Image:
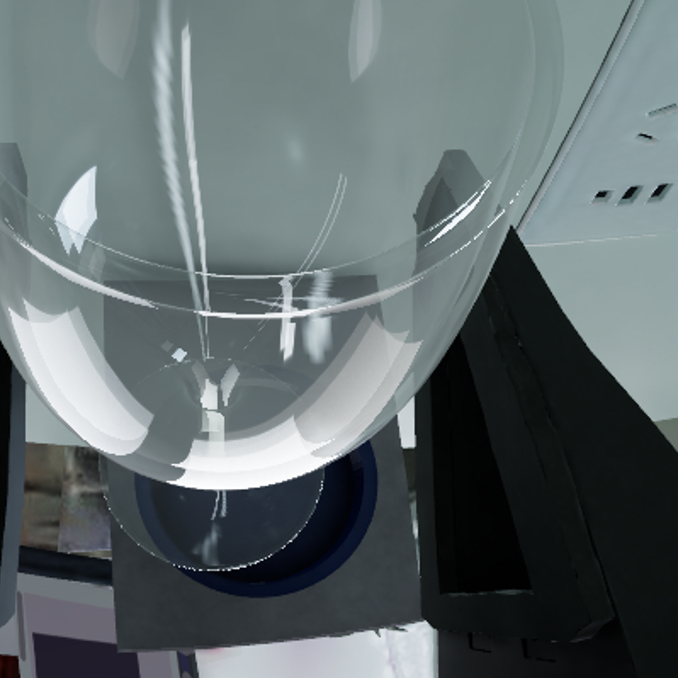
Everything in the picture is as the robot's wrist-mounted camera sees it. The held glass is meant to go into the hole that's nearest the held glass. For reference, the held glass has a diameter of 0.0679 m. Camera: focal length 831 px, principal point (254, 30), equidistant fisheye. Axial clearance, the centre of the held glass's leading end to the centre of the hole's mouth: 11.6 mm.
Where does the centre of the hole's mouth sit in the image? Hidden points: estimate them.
(258, 479)

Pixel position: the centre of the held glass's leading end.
(212, 463)

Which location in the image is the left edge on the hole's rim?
(149, 475)

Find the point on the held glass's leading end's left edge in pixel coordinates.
(100, 458)

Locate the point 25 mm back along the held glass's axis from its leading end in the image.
(213, 449)

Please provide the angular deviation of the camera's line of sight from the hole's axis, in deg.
11

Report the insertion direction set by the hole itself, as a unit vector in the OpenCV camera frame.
[-0.16, 0.60, 0.79]

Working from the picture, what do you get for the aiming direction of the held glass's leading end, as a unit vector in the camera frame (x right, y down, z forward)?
[-0.06, 0.63, 0.78]

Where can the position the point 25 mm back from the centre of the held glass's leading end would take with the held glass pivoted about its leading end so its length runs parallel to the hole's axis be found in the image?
(222, 452)

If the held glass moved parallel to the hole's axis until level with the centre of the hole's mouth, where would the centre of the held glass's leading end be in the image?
(207, 467)

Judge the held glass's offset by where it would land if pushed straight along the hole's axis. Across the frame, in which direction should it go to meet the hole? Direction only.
right

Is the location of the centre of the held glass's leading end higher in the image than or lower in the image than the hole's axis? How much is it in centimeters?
0.34 cm higher

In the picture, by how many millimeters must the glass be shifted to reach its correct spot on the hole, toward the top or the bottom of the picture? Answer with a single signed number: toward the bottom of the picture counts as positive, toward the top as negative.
+3.4 mm

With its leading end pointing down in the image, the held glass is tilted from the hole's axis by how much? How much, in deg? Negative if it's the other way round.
2

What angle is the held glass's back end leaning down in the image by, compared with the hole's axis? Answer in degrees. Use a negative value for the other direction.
-2

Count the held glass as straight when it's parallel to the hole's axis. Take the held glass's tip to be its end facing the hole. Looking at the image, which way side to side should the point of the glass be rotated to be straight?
Left
